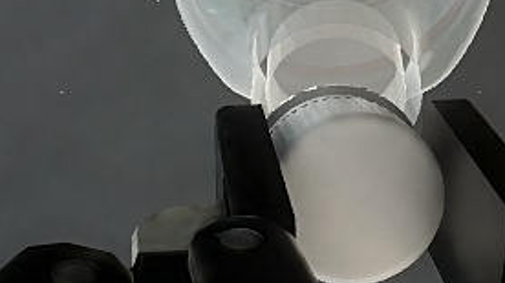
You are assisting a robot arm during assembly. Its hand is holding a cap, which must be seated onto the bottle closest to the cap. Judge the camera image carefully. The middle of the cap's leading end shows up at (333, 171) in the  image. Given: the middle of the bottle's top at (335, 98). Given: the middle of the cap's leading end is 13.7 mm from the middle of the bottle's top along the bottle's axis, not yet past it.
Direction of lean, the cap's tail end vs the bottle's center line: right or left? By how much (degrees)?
right, 10.1 degrees
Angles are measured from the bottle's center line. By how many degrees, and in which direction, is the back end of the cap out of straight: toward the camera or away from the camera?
18.4°, toward the camera
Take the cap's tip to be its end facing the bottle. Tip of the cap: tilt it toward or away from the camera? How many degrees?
Toward, 18.4°
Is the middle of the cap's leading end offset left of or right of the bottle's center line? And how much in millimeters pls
left, 1 mm
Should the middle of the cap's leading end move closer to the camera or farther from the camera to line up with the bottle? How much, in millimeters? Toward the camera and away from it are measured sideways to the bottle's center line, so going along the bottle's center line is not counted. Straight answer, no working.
closer, 5 mm
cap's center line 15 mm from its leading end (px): (353, 199)
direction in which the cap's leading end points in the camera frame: [0.01, -0.21, 0.98]
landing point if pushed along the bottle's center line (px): (331, 124)
